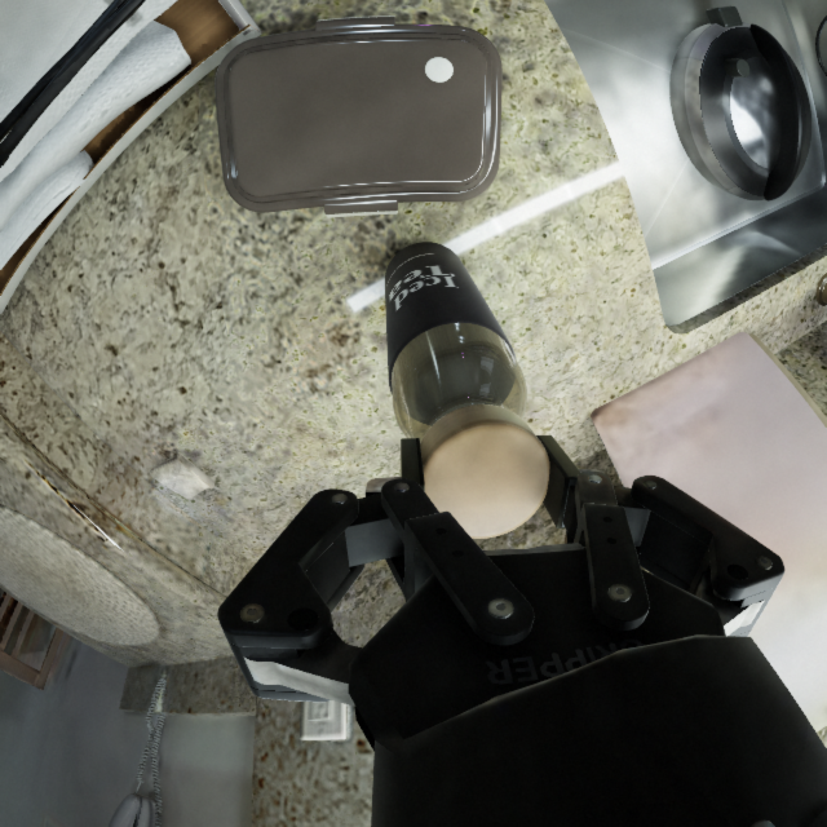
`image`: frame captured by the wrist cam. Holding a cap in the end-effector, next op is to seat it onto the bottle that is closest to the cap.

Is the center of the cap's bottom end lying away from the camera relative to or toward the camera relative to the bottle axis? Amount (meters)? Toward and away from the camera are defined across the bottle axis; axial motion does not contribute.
Toward, 0.003 m
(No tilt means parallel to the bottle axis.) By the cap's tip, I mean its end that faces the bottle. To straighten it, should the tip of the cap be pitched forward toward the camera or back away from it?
The tip should be pitched forward toward the camera.
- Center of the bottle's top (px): (471, 440)
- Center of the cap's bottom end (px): (477, 460)
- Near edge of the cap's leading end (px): (461, 405)
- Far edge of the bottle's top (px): (480, 471)
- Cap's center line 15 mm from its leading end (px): (484, 478)
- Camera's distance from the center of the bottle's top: 18.6 cm
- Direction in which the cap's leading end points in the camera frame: [-0.04, -0.34, 0.94]
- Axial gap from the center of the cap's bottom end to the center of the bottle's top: 0.016 m
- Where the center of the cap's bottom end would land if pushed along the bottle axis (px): (470, 435)
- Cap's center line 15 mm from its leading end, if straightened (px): (484, 487)
